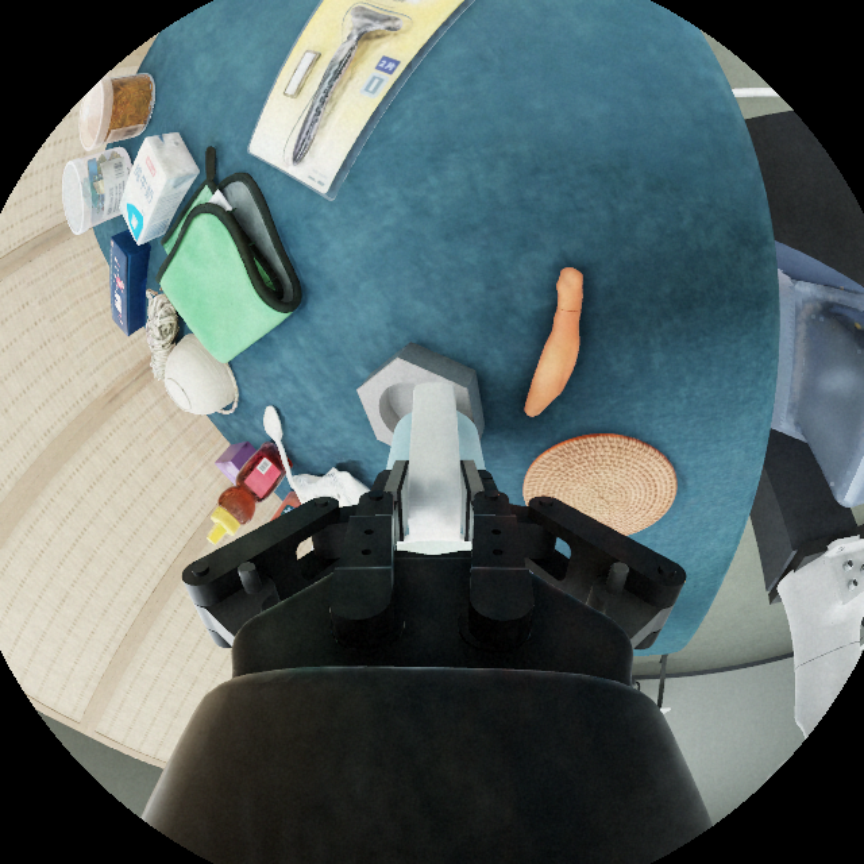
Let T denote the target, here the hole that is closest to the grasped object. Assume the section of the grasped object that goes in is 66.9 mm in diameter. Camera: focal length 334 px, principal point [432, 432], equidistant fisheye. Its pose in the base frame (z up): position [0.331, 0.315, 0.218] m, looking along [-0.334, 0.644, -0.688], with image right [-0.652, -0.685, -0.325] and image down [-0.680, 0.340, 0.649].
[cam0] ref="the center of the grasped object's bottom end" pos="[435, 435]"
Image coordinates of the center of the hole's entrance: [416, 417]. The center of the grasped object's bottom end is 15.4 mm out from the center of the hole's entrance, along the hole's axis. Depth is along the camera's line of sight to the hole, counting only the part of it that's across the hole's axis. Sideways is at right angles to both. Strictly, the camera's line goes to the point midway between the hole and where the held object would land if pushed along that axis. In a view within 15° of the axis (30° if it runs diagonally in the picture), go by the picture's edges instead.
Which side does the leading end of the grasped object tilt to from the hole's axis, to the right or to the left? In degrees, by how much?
19° left
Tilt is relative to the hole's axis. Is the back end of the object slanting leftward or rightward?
It slants rightward.
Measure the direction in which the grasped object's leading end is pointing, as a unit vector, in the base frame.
[0.27, 0.18, -0.95]
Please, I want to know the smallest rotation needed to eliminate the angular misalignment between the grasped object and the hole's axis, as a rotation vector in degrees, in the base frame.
[-11, 16, 0]
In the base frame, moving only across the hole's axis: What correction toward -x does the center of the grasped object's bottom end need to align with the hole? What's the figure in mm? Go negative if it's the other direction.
-15.0
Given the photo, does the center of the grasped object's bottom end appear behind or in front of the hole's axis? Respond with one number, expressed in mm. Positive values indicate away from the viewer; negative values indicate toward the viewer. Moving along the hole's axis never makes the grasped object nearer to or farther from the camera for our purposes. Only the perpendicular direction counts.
-8.3
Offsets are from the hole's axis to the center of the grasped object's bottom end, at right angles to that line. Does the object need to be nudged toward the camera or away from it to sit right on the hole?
Away from it
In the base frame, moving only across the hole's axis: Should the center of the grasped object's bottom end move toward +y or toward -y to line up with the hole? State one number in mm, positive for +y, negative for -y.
+16.3
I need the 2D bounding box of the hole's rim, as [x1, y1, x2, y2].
[378, 382, 456, 447]
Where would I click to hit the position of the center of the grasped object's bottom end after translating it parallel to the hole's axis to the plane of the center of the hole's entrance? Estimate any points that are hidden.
[441, 423]
